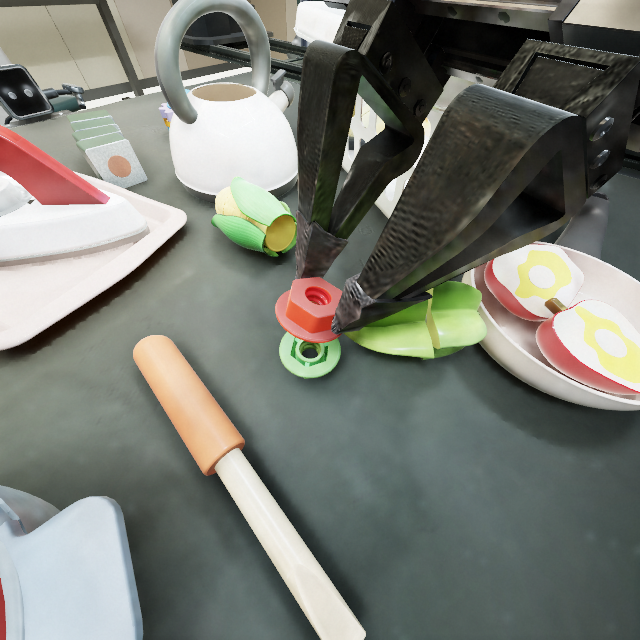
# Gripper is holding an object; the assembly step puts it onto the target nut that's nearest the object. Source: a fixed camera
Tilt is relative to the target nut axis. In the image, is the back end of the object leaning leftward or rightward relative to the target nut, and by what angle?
Rightward, 13°
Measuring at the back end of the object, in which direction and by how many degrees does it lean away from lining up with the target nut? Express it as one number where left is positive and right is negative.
-13°
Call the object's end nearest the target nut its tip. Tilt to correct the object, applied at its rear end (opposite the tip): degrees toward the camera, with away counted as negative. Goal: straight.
9°
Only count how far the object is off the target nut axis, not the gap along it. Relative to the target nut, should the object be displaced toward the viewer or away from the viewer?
Toward the viewer
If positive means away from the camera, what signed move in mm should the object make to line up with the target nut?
-3 mm
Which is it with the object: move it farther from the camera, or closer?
Move it closer to the camera, 3 mm.
